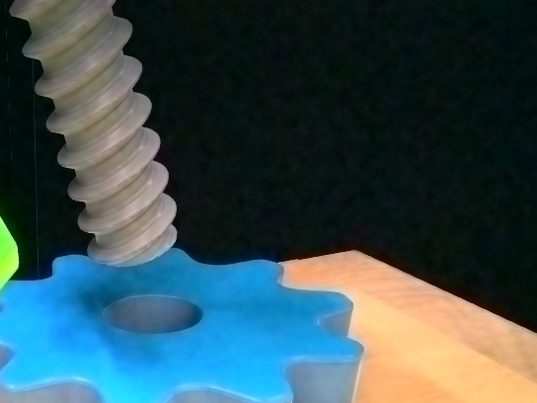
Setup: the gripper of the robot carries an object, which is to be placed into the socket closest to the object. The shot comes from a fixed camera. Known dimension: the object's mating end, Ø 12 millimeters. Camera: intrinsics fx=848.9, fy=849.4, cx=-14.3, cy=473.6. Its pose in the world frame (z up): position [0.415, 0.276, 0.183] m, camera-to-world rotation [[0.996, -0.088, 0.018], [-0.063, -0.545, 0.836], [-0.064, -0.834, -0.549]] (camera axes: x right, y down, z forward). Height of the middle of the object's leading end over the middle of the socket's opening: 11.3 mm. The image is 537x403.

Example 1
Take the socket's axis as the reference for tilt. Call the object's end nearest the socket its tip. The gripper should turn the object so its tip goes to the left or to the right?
So the tip goes to the left.
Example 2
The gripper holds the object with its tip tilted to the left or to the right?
The tip is tilted to the right.
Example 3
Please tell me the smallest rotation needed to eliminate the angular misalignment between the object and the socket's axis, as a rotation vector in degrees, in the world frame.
[-4, 17, 0]
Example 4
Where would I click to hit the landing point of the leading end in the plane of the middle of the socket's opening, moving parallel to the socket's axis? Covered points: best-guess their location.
x=130, y=335
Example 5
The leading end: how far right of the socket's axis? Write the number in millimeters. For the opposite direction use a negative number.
-2.7
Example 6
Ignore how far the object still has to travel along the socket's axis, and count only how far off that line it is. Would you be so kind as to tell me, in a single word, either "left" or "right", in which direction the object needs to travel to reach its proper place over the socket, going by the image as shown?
right
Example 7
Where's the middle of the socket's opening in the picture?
x=152, y=312
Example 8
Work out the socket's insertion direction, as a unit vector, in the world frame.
[0.00, 0.00, -1.00]
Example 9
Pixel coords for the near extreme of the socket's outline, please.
x=151, y=333
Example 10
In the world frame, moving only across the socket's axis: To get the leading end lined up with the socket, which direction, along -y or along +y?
+y
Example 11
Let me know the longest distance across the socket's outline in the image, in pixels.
99 px
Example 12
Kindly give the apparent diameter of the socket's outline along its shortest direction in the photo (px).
39 px
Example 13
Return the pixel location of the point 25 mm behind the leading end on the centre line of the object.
x=72, y=37
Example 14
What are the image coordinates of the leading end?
x=133, y=249
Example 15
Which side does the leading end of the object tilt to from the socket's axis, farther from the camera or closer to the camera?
farther
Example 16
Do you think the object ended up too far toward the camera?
Yes
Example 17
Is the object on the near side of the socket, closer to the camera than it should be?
Yes
